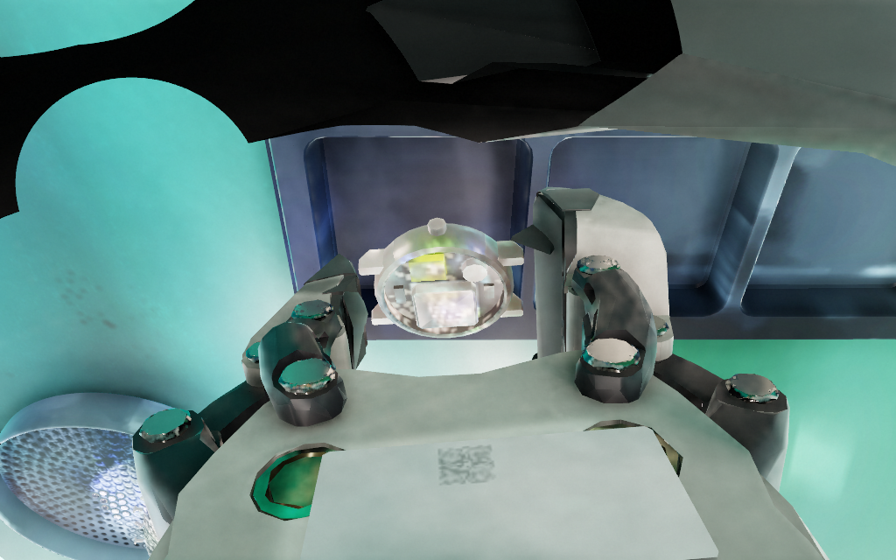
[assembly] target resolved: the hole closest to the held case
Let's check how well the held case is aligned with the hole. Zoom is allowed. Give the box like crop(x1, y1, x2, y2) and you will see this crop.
crop(200, 0, 690, 490)
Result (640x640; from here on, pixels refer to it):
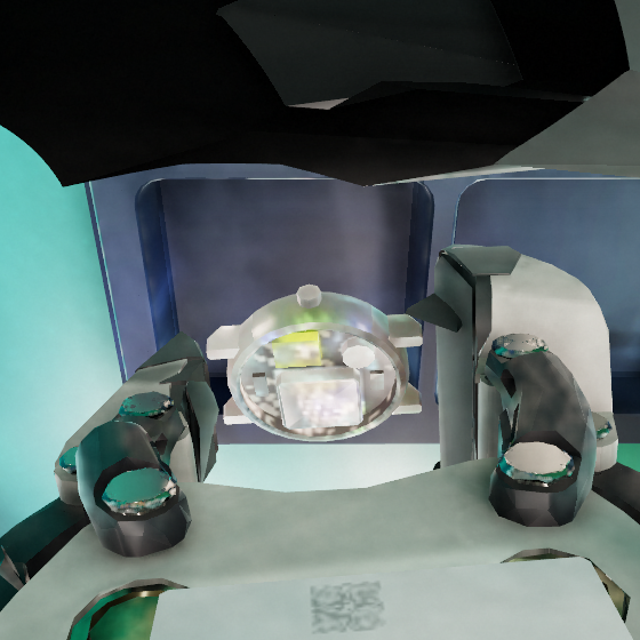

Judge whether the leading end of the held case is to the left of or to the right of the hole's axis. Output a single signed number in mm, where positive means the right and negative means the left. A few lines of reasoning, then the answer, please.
Leading end at (318, 352), hole at (288, 308)
Gap along the axis ≈ 17.1 mm
Pushed straight in, it lands at (318, 307)
Its miss has a component of 30.2 px to the right
Scale that way ≈ 4.4 px/mm
Offset = 30.2 / 4.4 = 6.9 mm
So: 6.9

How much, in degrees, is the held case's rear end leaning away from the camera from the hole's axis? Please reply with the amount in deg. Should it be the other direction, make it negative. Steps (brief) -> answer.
If it were straight, the held case would be seen about 37° from end-on
It's seen about 45° from end-on
Its rear end leans 45 - 37 = 8° further from the camera, so its leading end points nearer to the camera
So: 8
